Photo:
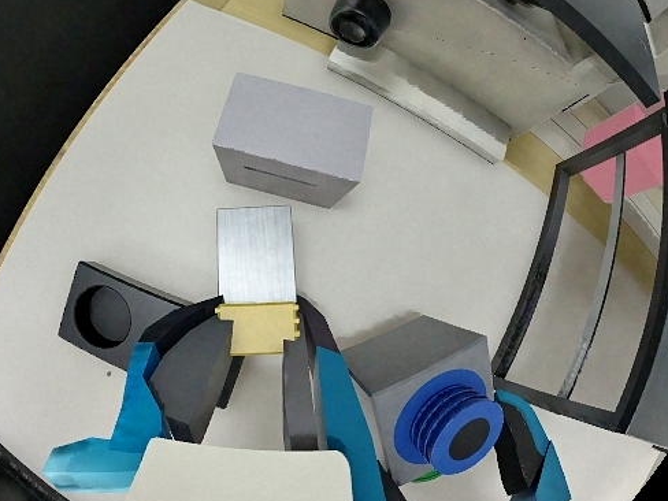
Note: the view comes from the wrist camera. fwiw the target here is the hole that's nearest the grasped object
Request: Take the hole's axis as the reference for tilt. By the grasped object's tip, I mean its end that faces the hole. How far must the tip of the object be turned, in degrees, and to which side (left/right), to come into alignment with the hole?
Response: 17 degrees, right

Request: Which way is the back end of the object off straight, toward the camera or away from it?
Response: Toward the camera, by 7°.

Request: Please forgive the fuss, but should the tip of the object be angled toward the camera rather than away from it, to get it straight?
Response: Yes

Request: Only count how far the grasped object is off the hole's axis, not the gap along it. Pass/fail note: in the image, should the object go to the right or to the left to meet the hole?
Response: To the right

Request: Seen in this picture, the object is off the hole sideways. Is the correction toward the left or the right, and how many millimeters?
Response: Toward the right, 10.5 mm
